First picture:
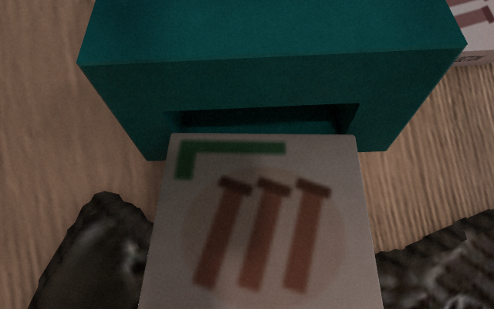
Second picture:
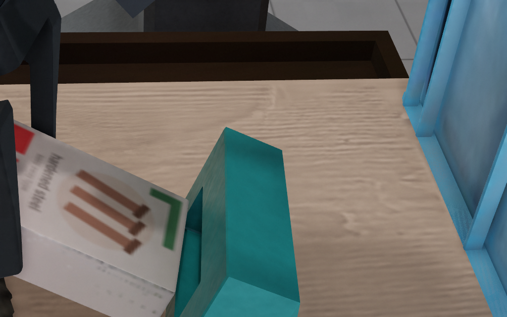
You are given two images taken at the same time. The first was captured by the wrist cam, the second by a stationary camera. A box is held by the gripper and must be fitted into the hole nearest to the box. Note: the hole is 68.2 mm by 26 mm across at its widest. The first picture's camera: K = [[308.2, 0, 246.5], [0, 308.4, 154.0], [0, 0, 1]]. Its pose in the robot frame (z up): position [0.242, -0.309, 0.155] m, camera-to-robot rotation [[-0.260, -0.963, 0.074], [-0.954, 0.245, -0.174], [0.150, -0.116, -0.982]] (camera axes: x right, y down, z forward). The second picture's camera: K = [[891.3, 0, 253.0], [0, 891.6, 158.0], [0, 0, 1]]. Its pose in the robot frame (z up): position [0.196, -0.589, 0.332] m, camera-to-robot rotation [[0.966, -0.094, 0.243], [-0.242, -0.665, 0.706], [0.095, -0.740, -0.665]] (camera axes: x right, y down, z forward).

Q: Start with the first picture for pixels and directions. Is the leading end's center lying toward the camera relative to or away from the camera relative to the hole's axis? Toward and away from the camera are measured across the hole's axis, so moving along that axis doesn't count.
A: away

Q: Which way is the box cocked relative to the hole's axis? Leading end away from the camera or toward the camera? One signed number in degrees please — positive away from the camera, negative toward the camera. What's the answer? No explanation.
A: 1

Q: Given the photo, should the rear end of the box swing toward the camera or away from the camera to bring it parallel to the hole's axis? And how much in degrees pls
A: away, 1°

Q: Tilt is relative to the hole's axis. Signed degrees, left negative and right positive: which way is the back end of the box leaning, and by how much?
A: -3°

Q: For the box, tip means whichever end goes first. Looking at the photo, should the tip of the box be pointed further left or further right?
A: It should be pointed further left.

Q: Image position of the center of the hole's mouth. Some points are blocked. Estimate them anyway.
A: [260, 128]

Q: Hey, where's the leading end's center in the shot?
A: [261, 149]

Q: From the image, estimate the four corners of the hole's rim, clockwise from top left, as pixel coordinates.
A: [161, 111], [360, 102], [342, 141], [179, 148]

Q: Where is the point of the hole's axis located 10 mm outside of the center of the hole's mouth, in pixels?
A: [261, 151]

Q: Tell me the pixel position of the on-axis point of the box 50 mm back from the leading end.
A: [259, 285]

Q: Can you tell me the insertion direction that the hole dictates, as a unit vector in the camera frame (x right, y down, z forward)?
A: [-0.03, -0.88, 0.47]

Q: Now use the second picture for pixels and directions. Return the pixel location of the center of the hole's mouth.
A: [189, 251]

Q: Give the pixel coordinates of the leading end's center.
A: [171, 263]

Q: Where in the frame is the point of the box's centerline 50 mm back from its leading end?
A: [64, 217]

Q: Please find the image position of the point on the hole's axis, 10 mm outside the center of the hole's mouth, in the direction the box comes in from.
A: [168, 243]

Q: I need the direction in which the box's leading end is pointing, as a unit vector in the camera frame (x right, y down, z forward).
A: [0.88, 0.41, 0.22]

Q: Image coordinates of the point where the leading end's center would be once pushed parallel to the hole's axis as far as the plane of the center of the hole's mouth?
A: [180, 266]

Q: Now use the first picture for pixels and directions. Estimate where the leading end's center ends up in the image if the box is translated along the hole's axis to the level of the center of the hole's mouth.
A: [260, 140]
